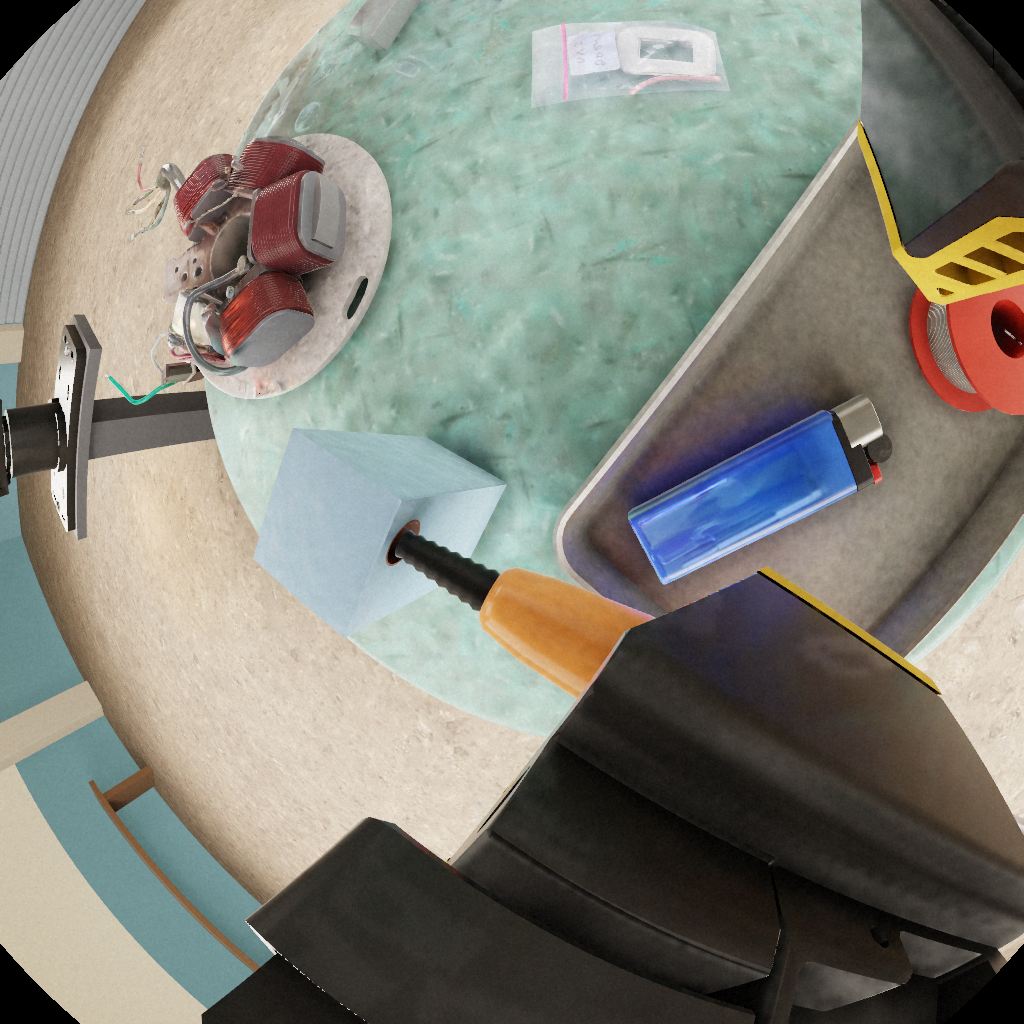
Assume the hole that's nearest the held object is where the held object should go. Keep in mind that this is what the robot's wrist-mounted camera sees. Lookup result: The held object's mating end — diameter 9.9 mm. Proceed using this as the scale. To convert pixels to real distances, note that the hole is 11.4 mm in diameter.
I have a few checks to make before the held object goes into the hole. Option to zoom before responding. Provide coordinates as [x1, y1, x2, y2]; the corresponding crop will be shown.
[320, 430, 520, 630]
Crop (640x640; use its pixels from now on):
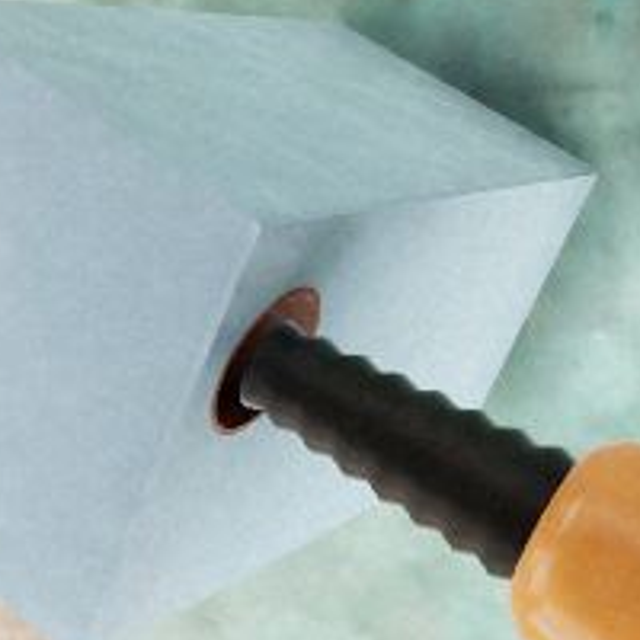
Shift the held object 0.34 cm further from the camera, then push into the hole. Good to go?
Not yet. Swing the held object's rear end 3 degrees toward the bottom of the picture, pivoting on its leading end. Then make that move, and guide it straight in.
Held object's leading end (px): [263, 360]
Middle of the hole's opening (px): [267, 361]
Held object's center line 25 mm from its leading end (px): [573, 537]
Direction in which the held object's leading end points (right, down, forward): [-0.87, -0.45, 0.20]
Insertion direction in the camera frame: [-0.84, -0.50, 0.22]
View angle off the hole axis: 68 degrees
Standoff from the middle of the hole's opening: 0.11 cm
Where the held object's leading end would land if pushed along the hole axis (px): [251, 352]
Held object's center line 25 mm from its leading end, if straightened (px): [561, 556]
